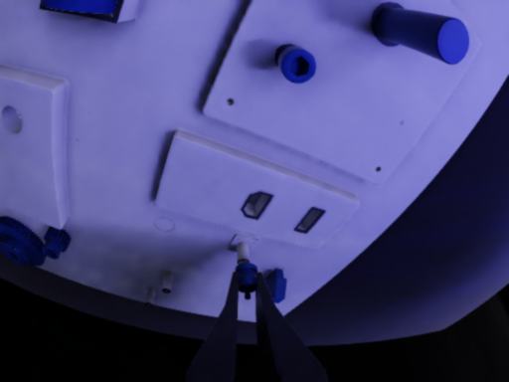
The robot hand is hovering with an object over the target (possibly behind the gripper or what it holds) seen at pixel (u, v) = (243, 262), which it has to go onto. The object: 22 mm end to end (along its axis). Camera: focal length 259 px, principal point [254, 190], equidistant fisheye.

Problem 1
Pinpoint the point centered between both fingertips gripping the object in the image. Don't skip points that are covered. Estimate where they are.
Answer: [247, 278]
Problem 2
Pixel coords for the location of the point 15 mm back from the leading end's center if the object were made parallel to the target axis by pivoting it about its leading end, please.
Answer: [247, 288]
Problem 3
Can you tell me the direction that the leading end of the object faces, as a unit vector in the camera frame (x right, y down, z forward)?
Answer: [-0.05, -0.64, 0.77]
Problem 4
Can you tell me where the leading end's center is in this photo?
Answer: [246, 268]
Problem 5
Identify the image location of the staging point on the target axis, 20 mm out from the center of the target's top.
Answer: [244, 288]
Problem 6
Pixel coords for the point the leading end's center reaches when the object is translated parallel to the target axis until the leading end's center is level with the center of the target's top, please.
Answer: [245, 259]
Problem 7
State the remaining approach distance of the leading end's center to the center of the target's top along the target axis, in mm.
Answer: 7.2 mm
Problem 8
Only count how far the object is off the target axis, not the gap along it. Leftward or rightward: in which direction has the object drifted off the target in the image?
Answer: Rightward
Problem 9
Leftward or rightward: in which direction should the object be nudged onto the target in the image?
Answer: Leftward
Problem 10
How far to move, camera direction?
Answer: 3.7 mm away from the camera.
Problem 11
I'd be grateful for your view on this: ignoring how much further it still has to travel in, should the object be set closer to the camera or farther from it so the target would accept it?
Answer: farther
